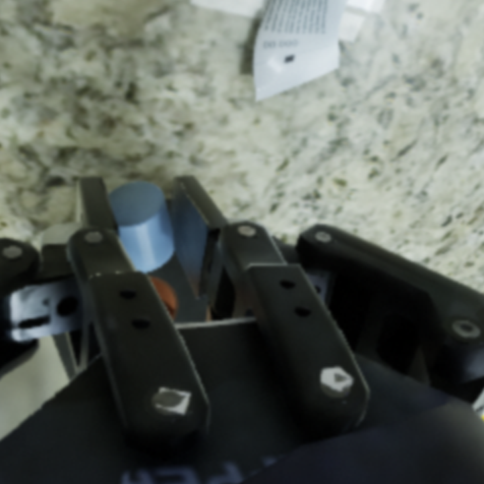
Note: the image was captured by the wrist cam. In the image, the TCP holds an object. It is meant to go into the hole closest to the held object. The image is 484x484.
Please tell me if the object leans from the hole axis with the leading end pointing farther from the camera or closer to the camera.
closer

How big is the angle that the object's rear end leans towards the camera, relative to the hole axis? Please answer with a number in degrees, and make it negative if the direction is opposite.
-7

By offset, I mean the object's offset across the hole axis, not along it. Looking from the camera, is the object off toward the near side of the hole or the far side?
Far side

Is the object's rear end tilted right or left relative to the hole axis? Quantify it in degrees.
left, 2°

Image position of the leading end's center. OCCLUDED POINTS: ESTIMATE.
(143, 248)

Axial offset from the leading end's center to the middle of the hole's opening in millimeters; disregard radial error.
17.1 mm

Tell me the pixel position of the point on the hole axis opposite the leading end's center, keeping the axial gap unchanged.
(134, 277)

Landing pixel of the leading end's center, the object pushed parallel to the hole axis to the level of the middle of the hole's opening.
(149, 278)
